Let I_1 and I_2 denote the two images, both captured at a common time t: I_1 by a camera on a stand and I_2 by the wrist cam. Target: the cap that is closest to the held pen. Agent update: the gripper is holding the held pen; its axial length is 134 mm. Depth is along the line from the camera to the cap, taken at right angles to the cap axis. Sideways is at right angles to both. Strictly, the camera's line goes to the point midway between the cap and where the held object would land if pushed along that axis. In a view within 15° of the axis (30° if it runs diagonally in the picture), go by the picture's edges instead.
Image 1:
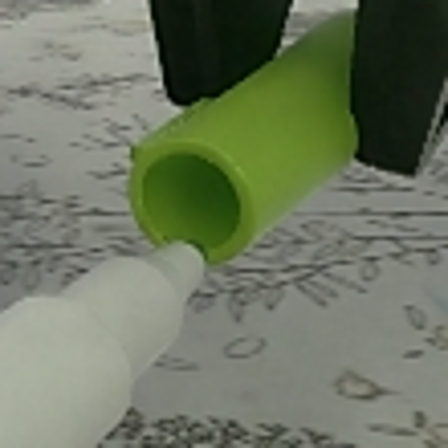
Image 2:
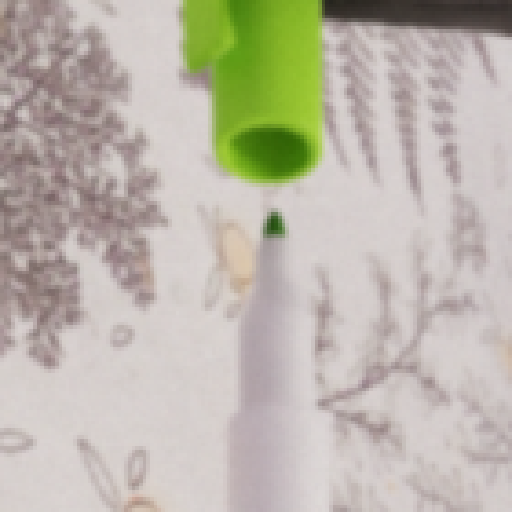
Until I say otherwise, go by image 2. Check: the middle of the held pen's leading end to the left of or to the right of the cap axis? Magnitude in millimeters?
0.6 mm right
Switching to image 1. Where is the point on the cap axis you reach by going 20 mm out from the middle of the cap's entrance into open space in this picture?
(75, 289)
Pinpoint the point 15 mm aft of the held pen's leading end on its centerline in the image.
(117, 318)
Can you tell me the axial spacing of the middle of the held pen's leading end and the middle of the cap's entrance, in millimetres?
4.7
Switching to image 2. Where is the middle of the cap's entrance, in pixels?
(268, 152)
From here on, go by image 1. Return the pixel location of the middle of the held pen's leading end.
(201, 246)
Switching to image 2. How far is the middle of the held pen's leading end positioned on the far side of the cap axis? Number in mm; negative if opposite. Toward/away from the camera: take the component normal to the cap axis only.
3.4
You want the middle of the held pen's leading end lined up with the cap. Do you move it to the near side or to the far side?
near side
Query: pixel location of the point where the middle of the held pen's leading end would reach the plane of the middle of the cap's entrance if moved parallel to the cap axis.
(273, 171)
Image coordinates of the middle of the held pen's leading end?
(274, 212)
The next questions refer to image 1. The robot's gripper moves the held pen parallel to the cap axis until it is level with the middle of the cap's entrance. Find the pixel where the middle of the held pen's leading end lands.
(225, 227)
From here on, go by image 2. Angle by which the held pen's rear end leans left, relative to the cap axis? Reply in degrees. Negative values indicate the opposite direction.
0
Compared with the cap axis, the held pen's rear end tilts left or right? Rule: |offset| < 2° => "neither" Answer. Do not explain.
neither
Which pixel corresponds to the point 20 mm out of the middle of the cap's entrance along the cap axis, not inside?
(270, 331)
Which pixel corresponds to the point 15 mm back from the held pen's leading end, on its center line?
(276, 346)
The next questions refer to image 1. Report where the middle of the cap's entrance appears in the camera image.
(189, 202)
